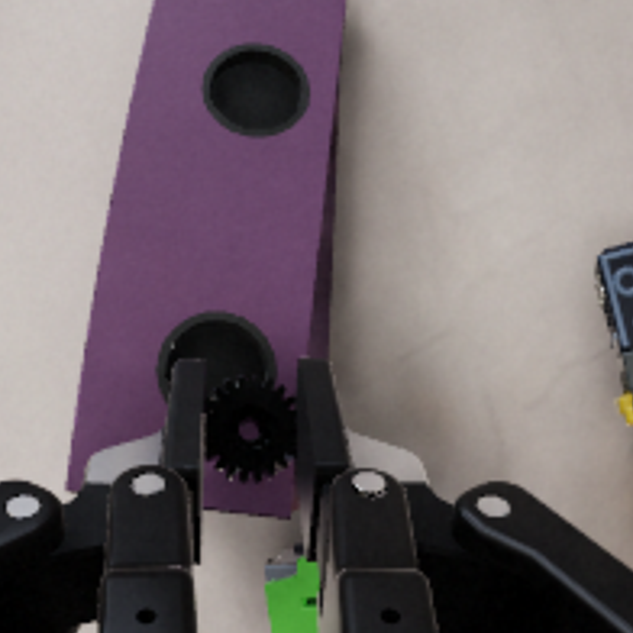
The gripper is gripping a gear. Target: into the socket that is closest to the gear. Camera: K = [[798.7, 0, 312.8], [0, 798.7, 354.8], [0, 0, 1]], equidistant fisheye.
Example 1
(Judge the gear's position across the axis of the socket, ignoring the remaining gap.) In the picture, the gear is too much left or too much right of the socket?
Too much right
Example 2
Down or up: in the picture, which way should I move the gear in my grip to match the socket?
up
